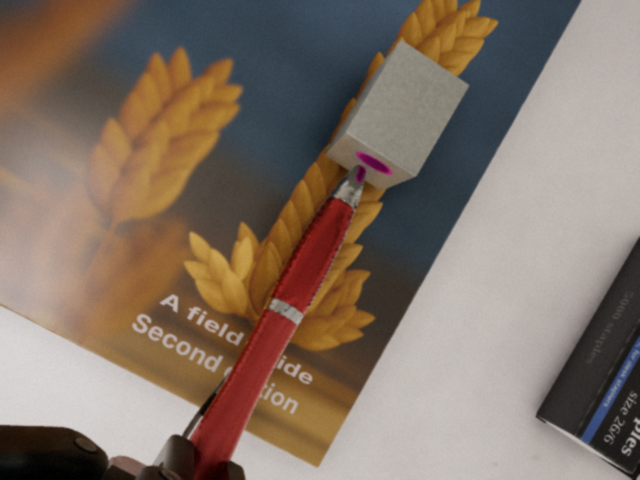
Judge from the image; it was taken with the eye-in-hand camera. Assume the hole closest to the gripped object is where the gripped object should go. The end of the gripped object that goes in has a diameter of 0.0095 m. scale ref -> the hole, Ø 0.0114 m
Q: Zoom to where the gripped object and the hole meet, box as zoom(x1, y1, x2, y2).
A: zoom(290, 90, 460, 260)
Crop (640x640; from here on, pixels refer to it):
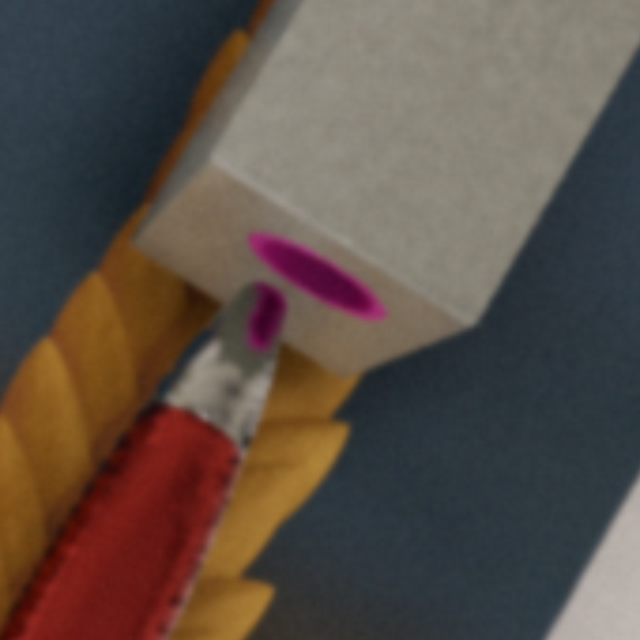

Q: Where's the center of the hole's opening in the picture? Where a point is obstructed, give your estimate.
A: (316, 276)

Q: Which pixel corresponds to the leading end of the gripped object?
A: (267, 293)

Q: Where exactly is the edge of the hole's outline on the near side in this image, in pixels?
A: (325, 262)

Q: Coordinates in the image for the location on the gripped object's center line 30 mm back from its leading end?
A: (114, 578)

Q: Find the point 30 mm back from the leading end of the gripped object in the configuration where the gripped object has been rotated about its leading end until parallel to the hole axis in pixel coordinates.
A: (94, 585)

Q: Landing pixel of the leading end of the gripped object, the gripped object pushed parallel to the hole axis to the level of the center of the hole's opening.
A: (285, 263)

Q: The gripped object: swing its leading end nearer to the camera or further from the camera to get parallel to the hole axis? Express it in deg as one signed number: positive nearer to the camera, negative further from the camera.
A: 13

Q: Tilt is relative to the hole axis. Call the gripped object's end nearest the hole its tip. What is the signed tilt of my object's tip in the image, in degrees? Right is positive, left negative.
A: -2°

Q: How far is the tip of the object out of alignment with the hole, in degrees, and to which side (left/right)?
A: 2 degrees, left

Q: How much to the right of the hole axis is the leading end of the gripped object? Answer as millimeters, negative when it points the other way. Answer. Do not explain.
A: -2.9

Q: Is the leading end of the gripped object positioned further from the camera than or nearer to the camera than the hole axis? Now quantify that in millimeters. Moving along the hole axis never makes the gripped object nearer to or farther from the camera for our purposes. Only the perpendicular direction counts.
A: Further, 1.7 mm
